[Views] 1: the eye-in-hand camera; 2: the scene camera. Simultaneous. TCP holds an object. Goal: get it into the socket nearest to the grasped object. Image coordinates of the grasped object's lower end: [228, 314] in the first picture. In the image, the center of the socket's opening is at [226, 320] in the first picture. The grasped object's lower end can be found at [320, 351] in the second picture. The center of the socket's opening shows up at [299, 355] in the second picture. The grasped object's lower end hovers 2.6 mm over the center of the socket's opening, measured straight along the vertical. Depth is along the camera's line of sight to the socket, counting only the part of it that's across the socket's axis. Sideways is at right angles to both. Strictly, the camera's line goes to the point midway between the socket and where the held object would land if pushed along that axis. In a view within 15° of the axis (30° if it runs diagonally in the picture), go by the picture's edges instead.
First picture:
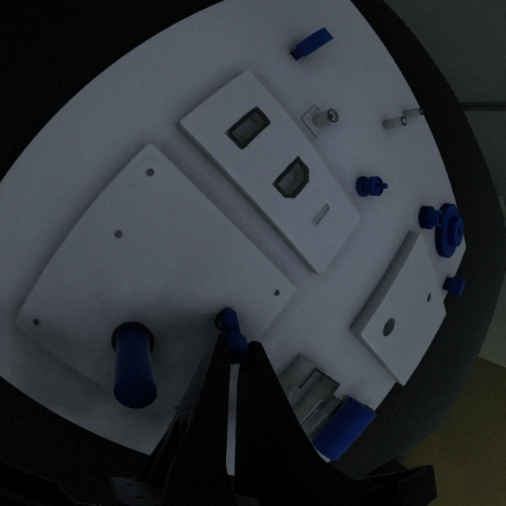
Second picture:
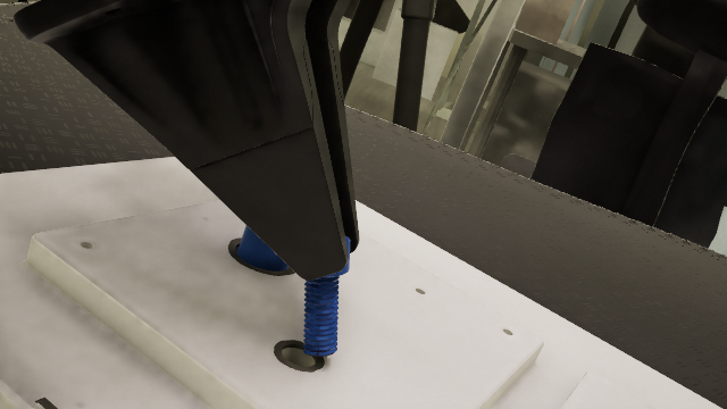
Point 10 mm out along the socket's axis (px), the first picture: [232, 328]
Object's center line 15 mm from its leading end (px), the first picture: [231, 334]
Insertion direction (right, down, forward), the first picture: [-0.42, -0.16, 0.89]
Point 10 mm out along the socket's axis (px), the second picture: [312, 320]
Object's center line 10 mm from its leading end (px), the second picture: [321, 311]
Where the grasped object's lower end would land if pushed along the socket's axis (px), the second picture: [316, 359]
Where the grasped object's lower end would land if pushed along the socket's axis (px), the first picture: [226, 312]
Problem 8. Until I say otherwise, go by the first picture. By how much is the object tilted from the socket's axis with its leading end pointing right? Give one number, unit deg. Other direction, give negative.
+20.6
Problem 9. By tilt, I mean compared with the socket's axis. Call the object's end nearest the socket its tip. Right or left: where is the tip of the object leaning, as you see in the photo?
right
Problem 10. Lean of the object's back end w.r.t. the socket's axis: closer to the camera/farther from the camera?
Farther
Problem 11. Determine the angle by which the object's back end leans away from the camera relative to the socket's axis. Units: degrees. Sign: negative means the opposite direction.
+4.1
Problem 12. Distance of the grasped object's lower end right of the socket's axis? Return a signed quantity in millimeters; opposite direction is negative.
+3
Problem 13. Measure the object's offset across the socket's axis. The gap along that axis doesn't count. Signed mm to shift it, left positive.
3 mm
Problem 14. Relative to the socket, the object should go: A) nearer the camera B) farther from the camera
B
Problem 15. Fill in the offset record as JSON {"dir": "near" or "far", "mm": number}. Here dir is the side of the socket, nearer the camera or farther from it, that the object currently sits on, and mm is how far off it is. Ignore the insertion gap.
{"dir": "near", "mm": 3}
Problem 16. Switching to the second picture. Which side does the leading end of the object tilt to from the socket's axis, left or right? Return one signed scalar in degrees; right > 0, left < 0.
+19.1
